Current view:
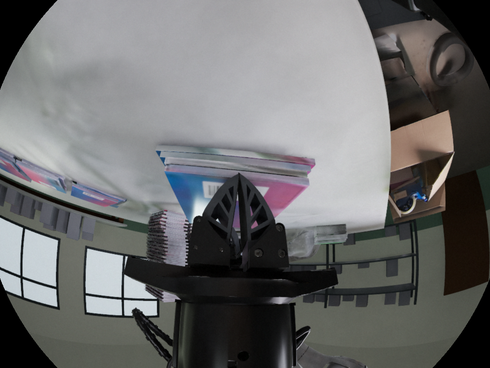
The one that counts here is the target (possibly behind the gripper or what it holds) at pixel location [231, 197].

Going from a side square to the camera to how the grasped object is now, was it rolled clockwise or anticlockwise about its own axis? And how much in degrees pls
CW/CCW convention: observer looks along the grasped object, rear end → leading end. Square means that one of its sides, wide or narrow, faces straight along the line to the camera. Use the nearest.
Clockwise, 4°

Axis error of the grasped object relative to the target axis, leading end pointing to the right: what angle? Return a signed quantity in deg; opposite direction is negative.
-1

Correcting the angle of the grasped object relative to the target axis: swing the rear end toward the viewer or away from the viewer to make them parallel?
Away

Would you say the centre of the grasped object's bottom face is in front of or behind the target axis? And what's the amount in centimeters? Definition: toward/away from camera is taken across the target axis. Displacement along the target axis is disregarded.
Hard to tell from this view: somewhere between 2.70 cm in front and 0.50 cm in front. A closer look or another angle would help.
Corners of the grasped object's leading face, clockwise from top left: (166, 163), (308, 178), (262, 225), (190, 219)
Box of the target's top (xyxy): [163, 162, 308, 213]
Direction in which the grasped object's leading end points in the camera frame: [0.03, -0.89, 0.45]
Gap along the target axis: 1.62 cm
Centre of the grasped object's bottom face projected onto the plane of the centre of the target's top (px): (231, 194)
